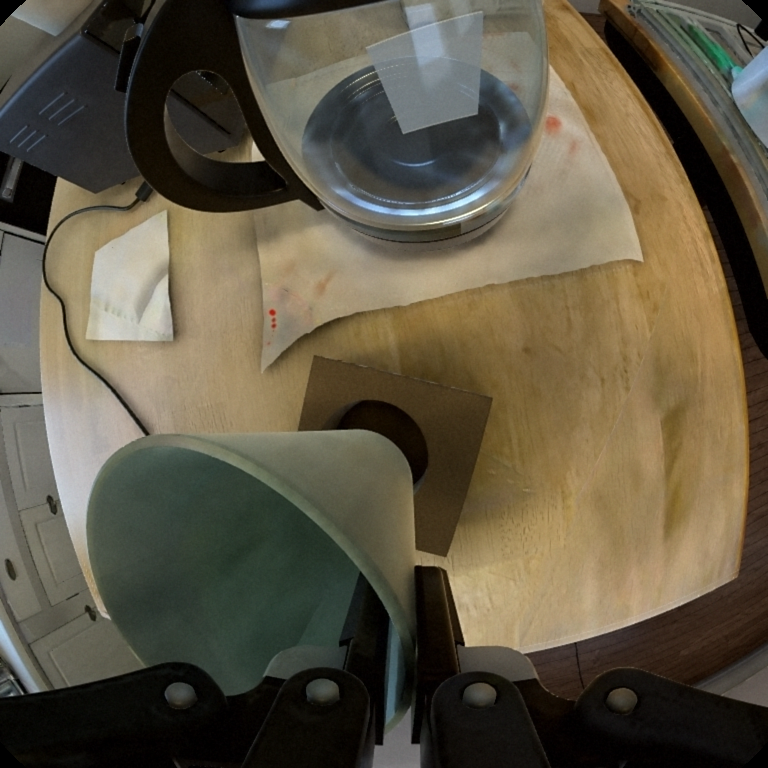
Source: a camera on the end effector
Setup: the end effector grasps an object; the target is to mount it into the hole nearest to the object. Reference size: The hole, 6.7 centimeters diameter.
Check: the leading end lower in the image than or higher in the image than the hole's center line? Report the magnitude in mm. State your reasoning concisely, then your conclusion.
Leading end at (360, 480), hole at (370, 457)
Gap along the axis ≈ 25.1 mm
Pushed straight in, it lands at (370, 469)
Its miss has a component of 12.2 px down in the image
Scale that way ≈ 1.67 px/mm
Offset = 12.2 / 1.67 = 7.3 mm
=> lower, 7.3 mm

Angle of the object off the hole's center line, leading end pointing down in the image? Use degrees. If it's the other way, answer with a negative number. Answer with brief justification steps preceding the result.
Leading end at (360, 480)
50 mm back along its center line: (327, 515)
If it were straight, that would be at (328, 513)
The difference has a component of 1.7 px down in the image
At about 2.36 px/mm, that's 1.7 / 2.36 = 0.7 mm
Its back end leans asin(0.7 / 50) = 1° that way, so its leading end points up in the image
=> -1

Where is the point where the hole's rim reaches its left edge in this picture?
(316, 454)

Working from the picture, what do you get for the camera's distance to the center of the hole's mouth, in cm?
21.1 cm

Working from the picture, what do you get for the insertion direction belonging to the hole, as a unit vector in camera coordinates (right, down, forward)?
[0.18, 0.00, 0.98]

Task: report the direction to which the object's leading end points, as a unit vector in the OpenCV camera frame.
[0.19, -0.02, 0.98]
